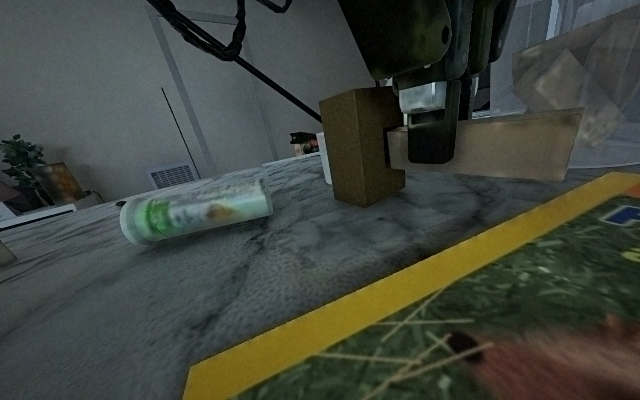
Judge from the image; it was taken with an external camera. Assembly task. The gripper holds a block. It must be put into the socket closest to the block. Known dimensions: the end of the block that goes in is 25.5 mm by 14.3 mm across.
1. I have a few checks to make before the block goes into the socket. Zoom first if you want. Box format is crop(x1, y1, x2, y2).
crop(330, 0, 630, 300)
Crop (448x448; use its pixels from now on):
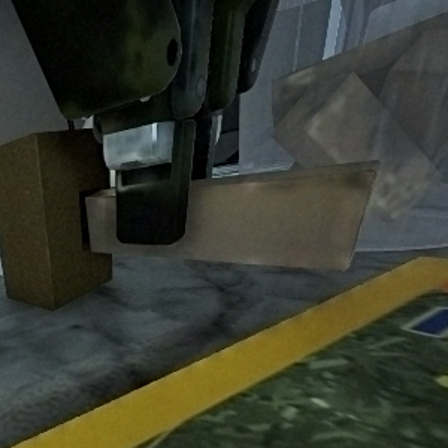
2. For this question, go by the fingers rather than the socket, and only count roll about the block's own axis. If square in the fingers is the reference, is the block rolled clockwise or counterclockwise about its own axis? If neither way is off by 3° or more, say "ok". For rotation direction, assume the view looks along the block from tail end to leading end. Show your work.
Across its leading end, its midline runs from (93, 192) to (99, 247)
Square in the fingers, that would run from (95, 192) to (97, 248)
So it's rolled about 6° counterclockwise
Answer: counterclockwise
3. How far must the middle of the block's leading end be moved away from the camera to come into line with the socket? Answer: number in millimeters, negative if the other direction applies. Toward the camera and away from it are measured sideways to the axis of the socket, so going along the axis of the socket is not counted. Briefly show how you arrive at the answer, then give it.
Leading end at (96, 221), socket at (91, 219)
Gap along the axis ≈ 1.5 mm
Pushed straight in, it lands at (93, 221)
Its miss has a component of 1.9 px farther from the camera
Scale that way ≈ 1.32 px/mm
Offset = 1.9 / 1.32 = 1.4 mm
Answer: -1.4
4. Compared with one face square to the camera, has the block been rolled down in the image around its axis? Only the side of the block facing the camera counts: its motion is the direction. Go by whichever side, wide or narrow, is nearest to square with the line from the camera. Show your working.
Across its leading end, its midline runs from (93, 192) to (99, 247)
Square to the camera, that would run from (98, 191) to (94, 249)
So it's rolled about 18° down in the image
Answer: yes
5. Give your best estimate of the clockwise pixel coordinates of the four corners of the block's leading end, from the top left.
(83, 197), (102, 188), (107, 242), (90, 253)
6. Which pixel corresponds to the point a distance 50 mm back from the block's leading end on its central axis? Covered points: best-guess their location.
(236, 218)
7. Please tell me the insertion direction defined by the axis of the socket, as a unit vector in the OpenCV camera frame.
[-0.58, -0.19, 0.79]
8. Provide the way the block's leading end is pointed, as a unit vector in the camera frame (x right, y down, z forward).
[-0.60, -0.19, 0.77]
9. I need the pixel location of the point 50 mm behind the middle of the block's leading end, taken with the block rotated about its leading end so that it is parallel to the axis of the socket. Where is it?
(235, 217)
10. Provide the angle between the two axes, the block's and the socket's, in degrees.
2°
